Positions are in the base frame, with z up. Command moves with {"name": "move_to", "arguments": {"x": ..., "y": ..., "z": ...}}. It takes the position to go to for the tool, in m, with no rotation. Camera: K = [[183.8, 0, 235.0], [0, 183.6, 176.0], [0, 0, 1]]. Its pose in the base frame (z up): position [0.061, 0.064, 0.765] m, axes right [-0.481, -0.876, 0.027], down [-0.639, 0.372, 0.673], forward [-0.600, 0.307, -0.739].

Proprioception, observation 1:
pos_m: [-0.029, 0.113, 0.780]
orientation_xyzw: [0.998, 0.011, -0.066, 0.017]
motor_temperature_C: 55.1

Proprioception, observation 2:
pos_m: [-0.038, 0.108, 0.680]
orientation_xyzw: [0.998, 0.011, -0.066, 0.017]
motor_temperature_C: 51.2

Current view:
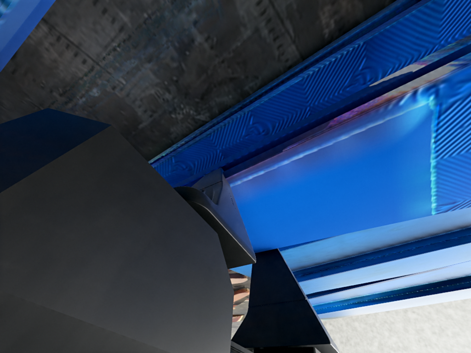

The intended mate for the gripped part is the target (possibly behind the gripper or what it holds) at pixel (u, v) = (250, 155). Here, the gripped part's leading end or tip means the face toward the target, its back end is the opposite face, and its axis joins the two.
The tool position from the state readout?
[-0.038, 0.108, 0.680]
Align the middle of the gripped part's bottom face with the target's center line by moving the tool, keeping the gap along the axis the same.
{"name": "move_to", "arguments": {"x": -0.028, "y": 0.082, "z": 0.680}}
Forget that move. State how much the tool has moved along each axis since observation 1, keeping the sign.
[-0.009, -0.005, -0.100]
